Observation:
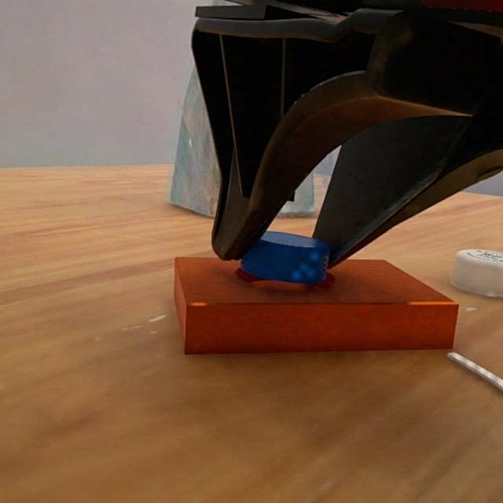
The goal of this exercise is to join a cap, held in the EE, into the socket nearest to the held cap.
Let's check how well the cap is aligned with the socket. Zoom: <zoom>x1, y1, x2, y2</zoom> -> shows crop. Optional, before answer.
<zoom>190, 180, 370, 360</zoom>
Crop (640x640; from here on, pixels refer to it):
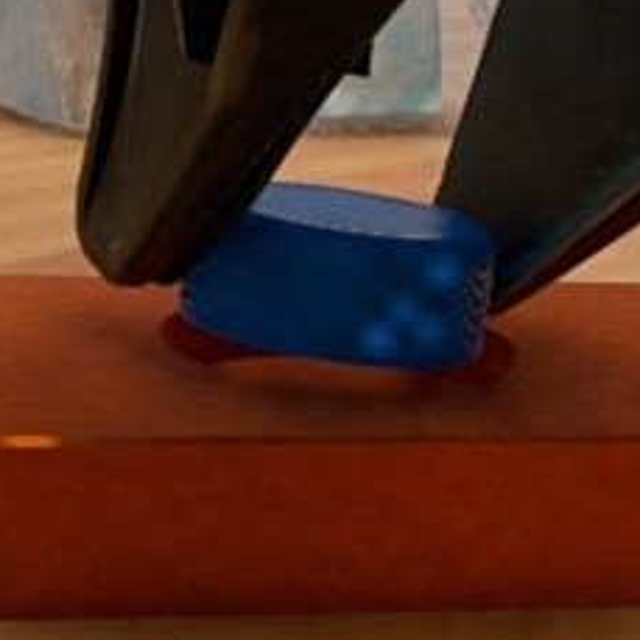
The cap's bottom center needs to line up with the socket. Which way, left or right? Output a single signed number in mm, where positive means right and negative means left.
+1
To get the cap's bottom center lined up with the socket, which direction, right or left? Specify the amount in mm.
Right, 1 mm
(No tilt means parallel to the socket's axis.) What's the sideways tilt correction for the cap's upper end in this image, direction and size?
Left, 4°
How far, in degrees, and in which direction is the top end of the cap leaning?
4° to the right
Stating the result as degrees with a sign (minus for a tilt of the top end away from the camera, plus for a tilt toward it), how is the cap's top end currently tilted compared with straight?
-2°
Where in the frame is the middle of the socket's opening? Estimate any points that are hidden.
(338,338)
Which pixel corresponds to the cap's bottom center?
(328,326)
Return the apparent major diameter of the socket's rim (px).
359 px
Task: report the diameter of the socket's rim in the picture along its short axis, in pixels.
95 px
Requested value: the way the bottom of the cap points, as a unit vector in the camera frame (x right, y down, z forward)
[-0.14, 0.97, 0.19]
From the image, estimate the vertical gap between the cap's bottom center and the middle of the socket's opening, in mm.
2 mm
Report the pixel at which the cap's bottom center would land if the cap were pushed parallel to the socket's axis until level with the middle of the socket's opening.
(326,347)
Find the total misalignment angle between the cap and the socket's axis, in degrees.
5 degrees
